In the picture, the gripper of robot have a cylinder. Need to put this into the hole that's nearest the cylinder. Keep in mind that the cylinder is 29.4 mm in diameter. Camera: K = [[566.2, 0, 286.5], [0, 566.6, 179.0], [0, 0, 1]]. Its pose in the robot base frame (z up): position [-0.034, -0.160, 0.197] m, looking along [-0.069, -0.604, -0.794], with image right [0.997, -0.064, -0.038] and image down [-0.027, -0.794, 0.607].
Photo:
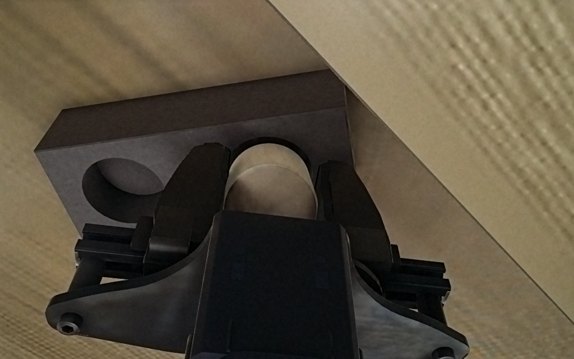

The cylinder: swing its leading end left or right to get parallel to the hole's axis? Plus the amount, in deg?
right, 3 deg
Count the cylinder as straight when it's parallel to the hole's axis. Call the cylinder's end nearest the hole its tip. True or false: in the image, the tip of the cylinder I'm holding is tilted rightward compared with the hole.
False
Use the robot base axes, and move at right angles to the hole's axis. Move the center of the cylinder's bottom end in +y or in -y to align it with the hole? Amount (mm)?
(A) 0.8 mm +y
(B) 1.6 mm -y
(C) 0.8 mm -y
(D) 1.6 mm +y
B
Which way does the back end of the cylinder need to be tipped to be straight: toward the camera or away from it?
The back end needs to be tipped away from the camera.
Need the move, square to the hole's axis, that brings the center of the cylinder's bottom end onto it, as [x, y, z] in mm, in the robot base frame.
[-0.5, -1.6, 0.0]
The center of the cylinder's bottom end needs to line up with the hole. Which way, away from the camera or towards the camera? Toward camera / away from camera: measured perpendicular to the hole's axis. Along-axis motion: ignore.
away
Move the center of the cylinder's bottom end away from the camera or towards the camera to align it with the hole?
away
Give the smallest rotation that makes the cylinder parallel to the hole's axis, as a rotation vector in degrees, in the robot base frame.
[22, -6, 0]
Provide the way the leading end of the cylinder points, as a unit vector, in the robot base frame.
[-0.11, -0.37, -0.92]
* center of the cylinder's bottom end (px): (268, 183)
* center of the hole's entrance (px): (269, 173)
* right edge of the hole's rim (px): (312, 178)
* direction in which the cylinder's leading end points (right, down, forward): [-0.05, -0.27, 0.96]
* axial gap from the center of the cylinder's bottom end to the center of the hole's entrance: 8.2 mm
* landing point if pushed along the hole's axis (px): (270, 169)
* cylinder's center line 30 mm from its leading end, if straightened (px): (262, 242)
